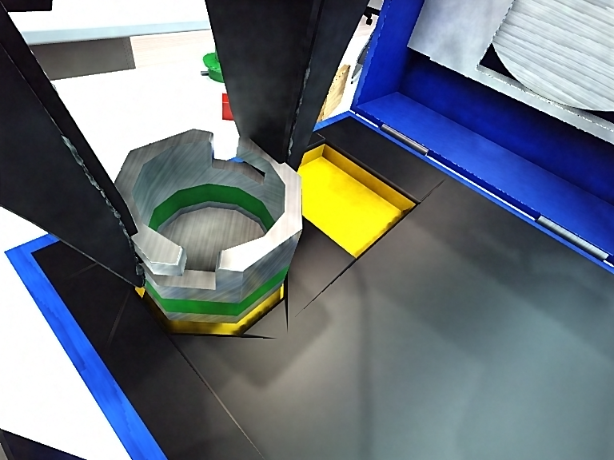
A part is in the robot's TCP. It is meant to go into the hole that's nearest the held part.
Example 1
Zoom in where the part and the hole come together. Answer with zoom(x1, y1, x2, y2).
zoom(70, 140, 390, 460)
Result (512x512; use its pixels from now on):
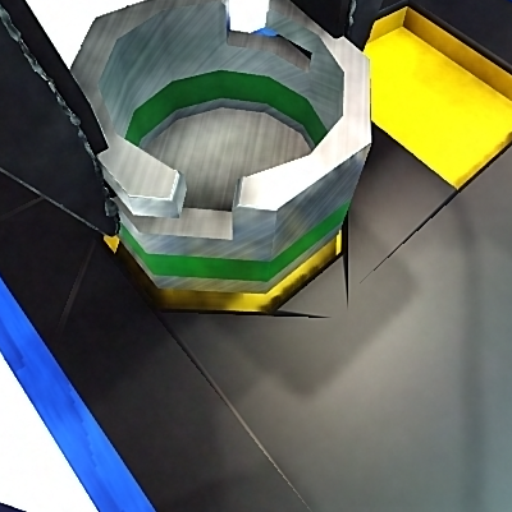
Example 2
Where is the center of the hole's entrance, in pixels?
x=234, y=200
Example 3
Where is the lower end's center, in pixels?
x=231, y=185
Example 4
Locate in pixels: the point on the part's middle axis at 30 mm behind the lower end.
x=230, y=77
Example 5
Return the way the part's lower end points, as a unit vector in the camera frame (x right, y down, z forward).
[-0.22, 0.59, 0.78]
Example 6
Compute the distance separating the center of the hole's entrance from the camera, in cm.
10.4 cm
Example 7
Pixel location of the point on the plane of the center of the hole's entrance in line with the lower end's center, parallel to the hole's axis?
x=232, y=201
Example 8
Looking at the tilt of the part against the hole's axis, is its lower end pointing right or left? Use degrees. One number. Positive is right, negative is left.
-1
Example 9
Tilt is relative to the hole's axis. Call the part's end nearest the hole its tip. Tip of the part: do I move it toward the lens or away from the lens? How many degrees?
Toward the lens, 5°
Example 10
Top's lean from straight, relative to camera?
5° toward the camera.
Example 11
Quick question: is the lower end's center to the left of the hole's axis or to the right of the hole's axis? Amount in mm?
Left, 0.3 mm
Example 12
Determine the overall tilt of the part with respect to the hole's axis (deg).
6°
